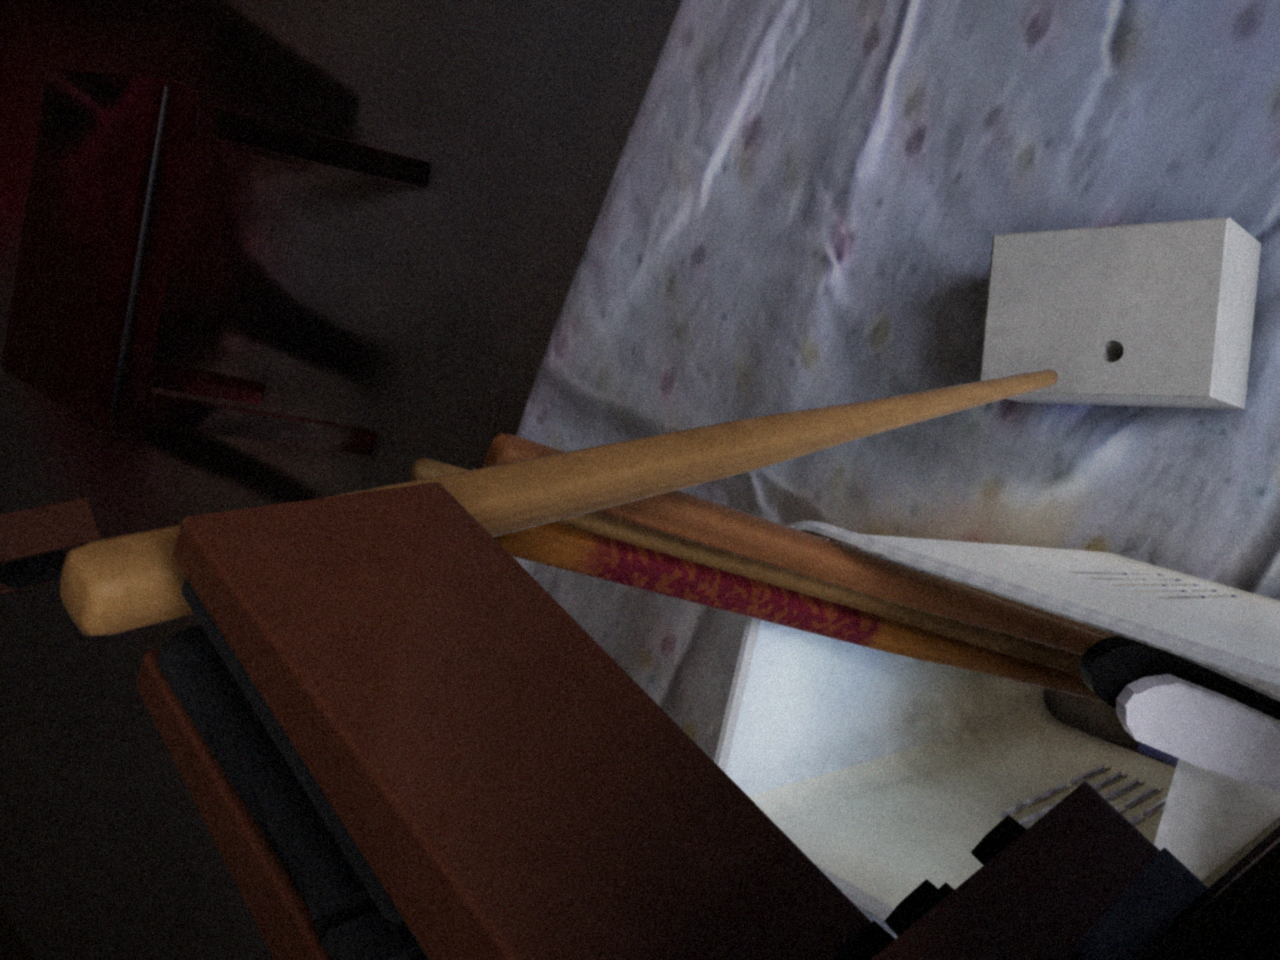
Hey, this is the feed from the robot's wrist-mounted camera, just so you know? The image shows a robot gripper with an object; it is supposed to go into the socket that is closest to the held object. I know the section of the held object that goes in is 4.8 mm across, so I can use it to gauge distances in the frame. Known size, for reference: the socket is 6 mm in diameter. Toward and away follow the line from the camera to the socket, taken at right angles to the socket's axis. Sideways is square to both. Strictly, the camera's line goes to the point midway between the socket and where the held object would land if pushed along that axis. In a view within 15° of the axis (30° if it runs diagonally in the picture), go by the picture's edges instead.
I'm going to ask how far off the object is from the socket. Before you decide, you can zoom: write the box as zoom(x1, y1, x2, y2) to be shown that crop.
zoom(970, 300, 1140, 470)
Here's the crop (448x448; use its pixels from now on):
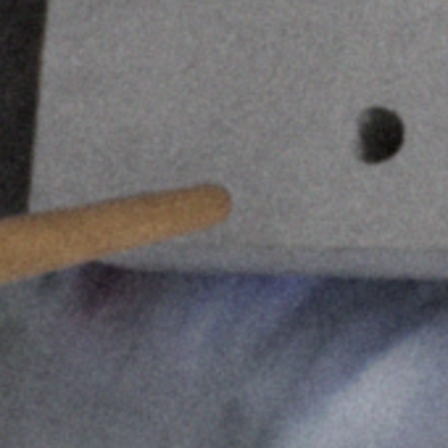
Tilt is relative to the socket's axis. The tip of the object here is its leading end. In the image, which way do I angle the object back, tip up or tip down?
Tip down
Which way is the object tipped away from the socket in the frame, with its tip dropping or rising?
rising
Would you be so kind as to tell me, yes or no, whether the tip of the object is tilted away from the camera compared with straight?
Yes
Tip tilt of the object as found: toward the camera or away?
As found, the tip is tilted 7° away from the camera.
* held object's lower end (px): x=214, y=204
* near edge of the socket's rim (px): x=402, y=144
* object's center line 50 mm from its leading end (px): x=15, y=248
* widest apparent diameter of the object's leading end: 46 px
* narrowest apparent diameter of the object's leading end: 44 px
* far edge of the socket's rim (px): x=348, y=126
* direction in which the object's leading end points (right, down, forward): [0.62, -0.15, 0.77]
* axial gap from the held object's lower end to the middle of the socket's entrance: 33.5 mm
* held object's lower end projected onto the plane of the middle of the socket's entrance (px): x=337, y=241
